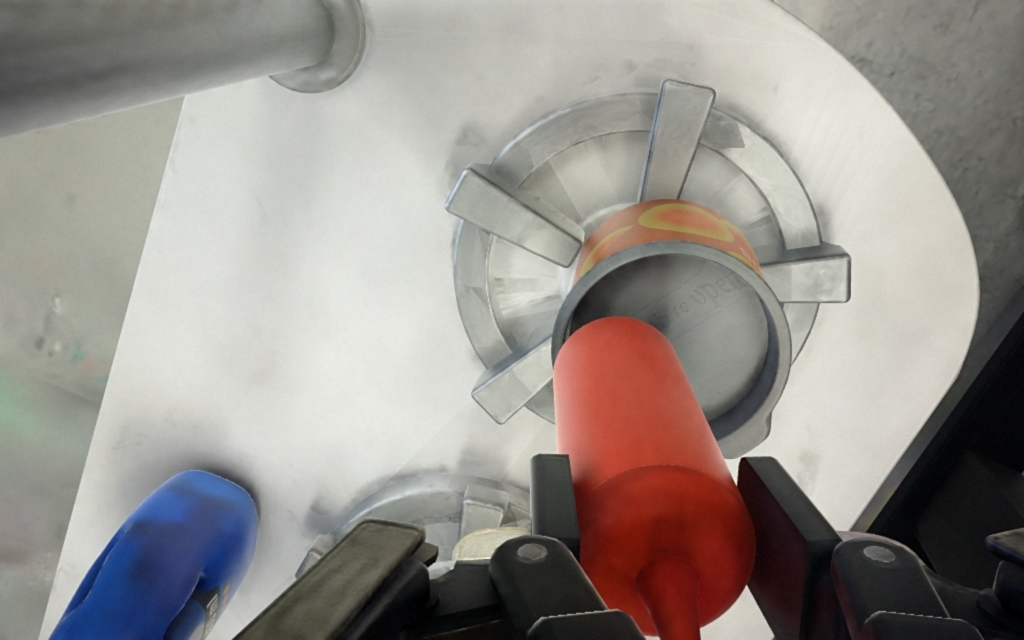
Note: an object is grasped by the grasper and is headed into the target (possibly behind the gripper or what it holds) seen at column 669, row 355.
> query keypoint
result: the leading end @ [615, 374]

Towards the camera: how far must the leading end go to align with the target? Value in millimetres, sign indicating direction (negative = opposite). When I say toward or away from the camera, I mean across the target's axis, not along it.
+1

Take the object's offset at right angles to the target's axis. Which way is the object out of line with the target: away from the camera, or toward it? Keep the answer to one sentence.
It is out of line away from the camera.

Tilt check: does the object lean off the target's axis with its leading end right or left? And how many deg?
left, 6 degrees

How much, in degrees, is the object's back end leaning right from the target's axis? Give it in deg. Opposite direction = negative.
+6

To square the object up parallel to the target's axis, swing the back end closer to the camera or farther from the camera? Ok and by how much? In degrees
farther, 1 degree

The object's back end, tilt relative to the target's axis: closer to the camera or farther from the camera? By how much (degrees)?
closer, 1 degree
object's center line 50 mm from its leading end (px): [637, 462]
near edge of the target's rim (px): [665, 254]
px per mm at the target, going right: 3.6
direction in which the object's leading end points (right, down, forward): [0.02, -0.32, 0.95]
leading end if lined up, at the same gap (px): [670, 367]
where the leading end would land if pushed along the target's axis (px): [615, 362]
